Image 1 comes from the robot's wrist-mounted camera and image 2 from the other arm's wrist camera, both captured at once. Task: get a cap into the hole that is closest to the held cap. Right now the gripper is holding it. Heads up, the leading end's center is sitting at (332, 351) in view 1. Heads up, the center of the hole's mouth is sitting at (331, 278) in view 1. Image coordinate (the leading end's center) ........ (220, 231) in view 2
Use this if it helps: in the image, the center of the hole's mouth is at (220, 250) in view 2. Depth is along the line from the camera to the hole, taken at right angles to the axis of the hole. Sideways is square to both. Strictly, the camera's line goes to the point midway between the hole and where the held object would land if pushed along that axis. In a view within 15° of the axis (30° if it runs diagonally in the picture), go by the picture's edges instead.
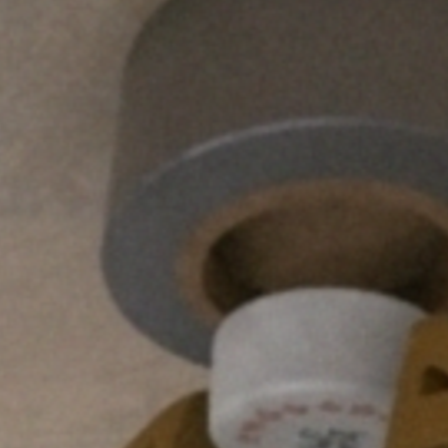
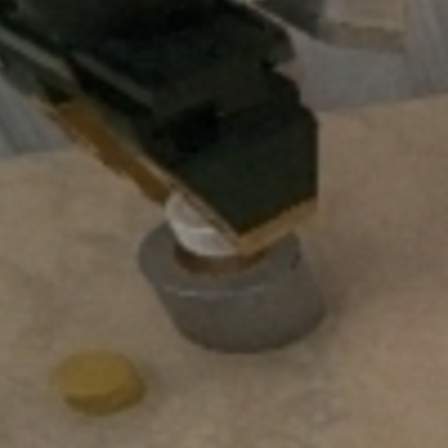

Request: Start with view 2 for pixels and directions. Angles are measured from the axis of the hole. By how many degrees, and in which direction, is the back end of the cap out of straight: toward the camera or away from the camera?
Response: 4°, toward the camera
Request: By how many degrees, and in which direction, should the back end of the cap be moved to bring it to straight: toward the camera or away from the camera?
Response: 4°, away from the camera
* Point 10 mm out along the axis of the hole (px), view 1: (335, 345)
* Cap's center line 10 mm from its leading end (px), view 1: (330, 422)
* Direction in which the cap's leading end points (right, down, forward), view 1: [0.00, -0.85, 0.52]
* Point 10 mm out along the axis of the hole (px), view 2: (209, 230)
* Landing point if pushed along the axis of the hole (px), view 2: (230, 249)
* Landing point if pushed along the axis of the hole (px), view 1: (329, 293)
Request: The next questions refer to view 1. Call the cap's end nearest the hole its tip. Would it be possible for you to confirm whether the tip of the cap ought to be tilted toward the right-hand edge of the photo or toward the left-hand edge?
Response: It ought to be tilted toward the left-hand edge.
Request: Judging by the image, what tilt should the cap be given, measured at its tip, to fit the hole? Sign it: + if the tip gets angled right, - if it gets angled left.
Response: -4°
